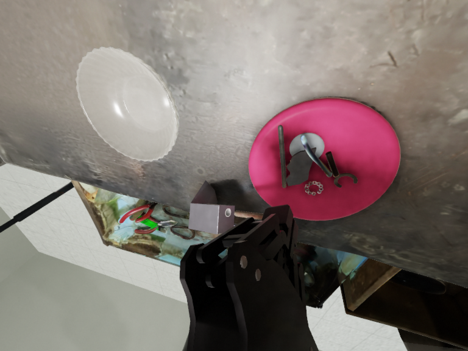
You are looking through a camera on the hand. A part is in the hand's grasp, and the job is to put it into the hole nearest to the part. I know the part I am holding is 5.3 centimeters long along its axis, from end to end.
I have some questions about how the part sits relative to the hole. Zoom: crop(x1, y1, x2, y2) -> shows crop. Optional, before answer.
crop(220, 160, 320, 260)
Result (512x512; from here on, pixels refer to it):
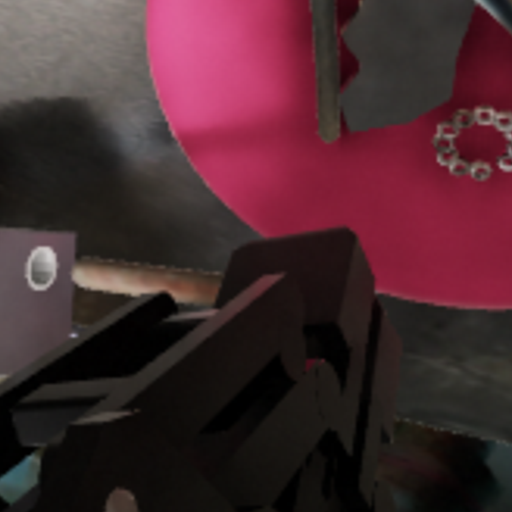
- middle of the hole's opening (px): x=42, y=268
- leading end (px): x=75, y=271
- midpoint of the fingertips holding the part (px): x=324, y=262
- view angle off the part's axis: 45°
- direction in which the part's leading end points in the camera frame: [-0.70, 0.05, 0.71]
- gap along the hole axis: 10 mm
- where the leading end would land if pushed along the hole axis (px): x=30, y=266
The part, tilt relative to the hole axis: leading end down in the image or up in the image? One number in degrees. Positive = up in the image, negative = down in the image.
1
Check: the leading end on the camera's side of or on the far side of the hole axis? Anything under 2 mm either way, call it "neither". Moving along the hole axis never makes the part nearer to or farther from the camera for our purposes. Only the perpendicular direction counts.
camera's side
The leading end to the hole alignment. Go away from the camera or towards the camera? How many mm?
away, 3 mm
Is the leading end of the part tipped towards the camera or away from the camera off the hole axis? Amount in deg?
away, 8°
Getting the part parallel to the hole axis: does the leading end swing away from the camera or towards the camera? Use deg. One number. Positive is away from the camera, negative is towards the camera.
-8
